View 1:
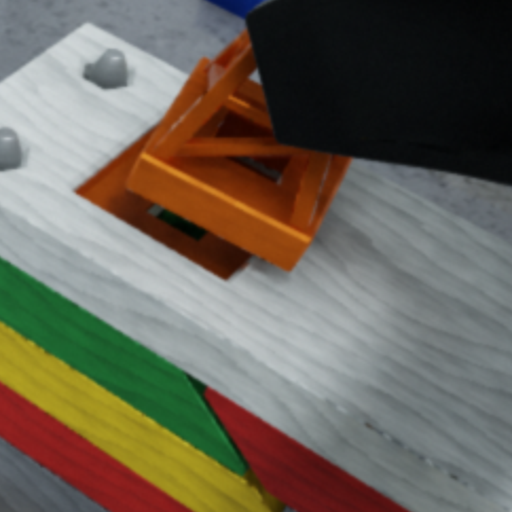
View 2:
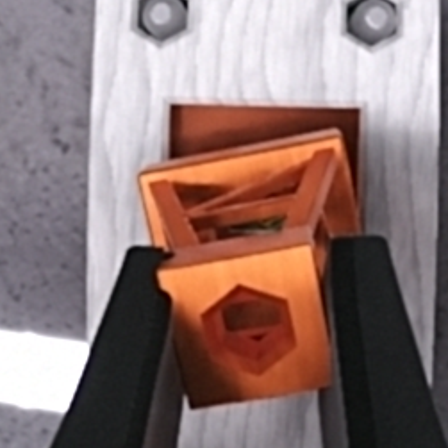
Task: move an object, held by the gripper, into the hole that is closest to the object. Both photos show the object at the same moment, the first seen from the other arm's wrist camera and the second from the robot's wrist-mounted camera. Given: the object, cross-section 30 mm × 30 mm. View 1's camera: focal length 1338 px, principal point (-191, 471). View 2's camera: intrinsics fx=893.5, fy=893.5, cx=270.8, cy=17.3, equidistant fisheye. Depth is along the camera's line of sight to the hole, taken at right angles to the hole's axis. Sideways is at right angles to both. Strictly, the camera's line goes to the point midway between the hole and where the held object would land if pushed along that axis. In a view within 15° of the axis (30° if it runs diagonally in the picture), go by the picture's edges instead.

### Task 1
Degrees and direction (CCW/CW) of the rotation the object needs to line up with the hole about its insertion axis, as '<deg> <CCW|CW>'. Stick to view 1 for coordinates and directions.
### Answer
12 CW
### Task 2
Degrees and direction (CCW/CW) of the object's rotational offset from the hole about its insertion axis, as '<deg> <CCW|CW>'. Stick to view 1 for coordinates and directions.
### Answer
12 CCW
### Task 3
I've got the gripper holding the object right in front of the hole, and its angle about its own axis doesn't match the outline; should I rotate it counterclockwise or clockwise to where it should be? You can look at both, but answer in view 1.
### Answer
Rotate it 12° clockwise.
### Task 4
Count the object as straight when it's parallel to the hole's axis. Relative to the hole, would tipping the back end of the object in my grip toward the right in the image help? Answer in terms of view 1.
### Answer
No
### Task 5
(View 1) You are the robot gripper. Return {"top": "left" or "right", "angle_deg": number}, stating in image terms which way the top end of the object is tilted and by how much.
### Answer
{"top": "right", "angle_deg": 7}
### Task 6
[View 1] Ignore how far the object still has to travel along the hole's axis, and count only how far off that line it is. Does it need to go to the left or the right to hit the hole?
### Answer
left
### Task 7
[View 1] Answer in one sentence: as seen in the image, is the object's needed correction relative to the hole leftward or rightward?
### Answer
Its needed correction is leftward.
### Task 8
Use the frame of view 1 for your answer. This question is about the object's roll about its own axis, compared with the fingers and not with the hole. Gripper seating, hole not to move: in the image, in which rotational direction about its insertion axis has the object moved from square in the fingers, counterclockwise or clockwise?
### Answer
Counterclockwise
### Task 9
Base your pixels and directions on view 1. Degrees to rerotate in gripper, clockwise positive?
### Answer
+12°
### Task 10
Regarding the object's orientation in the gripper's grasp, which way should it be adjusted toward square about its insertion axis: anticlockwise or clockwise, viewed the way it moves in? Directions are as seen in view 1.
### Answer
Clockwise
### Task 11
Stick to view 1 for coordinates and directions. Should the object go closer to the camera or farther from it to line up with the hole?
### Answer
Farther
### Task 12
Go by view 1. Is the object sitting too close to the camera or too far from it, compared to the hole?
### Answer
Too close
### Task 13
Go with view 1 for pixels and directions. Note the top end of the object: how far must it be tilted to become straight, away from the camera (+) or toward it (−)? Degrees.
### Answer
3°
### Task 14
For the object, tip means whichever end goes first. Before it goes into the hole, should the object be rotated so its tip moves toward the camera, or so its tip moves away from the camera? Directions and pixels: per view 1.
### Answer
It should be rotated so its tip moves toward the camera.
